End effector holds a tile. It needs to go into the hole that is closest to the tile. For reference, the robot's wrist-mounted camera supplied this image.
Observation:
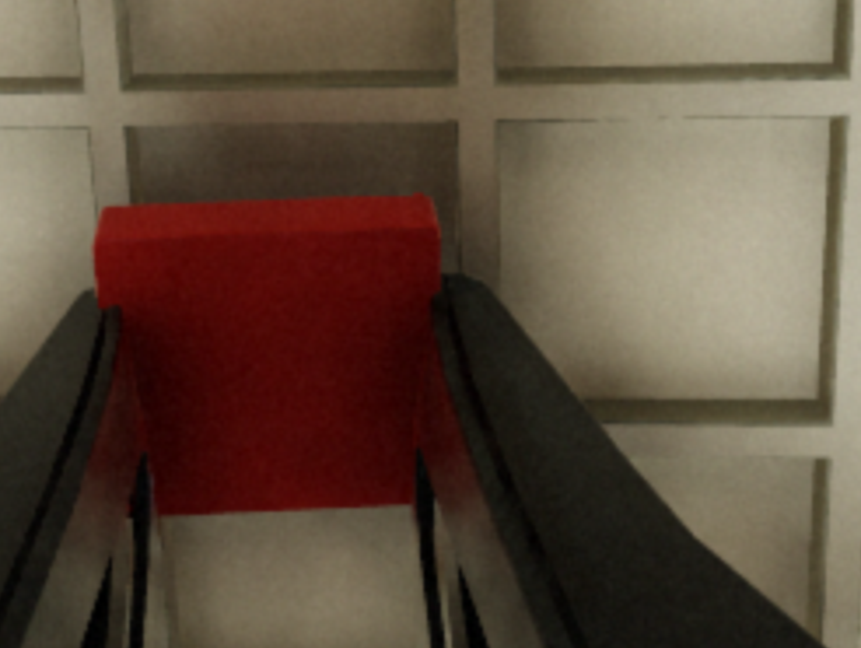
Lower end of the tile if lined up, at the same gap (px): (291, 309)
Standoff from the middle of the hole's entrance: 5.2 mm

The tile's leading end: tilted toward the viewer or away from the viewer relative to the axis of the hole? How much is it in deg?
Toward, 4.3 deg

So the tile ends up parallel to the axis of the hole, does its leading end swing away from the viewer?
Yes
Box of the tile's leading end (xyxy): [98, 190, 432, 475]
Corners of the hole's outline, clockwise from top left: (126, 127), (456, 122), (463, 422), (150, 419)

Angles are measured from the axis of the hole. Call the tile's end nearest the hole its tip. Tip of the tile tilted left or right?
Left

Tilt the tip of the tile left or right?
Right
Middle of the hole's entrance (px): (297, 277)
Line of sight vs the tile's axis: 36.5 deg

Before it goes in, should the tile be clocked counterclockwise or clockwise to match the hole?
counterclockwise

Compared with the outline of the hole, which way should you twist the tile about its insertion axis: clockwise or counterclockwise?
Twist it counterclockwise.

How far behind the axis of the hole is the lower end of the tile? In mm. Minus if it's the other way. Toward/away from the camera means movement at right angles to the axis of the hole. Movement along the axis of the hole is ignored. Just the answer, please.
+2.8
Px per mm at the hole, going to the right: 12.2
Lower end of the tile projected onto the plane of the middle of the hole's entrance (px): (278, 304)
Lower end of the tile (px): (271, 338)
